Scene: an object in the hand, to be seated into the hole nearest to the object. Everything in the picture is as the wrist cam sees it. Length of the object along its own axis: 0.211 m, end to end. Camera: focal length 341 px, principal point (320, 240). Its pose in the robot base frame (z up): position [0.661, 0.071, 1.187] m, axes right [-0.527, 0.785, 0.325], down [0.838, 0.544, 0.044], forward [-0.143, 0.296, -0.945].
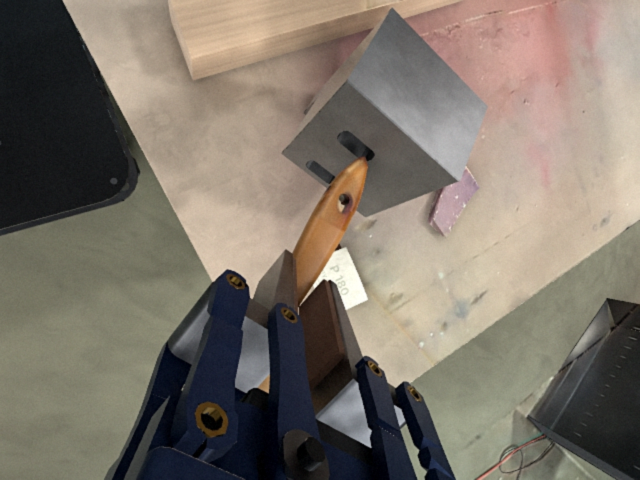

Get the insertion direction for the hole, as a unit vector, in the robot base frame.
[-0.97, 0.00, -0.24]

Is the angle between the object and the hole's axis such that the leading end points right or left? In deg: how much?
1° right

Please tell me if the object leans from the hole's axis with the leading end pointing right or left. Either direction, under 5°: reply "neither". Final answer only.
neither

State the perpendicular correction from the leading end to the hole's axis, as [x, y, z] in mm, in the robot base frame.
[0.0, -7.4, 0.1]

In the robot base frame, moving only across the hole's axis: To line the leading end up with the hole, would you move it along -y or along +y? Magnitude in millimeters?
7 mm -y

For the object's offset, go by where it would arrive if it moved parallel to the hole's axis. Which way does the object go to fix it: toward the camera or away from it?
Toward the camera, 2 mm.

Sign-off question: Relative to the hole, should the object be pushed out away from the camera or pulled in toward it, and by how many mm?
In toward the camera, 2 mm

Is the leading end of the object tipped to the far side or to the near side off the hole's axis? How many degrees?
1° to the near side

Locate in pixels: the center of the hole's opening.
(355, 146)

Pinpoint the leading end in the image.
(363, 157)

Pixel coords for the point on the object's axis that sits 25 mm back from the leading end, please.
(345, 191)

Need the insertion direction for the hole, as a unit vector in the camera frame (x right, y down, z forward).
[0.43, -0.82, 0.37]

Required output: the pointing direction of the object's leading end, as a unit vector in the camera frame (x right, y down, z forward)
[0.45, -0.83, 0.35]

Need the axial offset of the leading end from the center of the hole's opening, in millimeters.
2

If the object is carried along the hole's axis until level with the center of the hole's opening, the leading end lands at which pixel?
(365, 154)
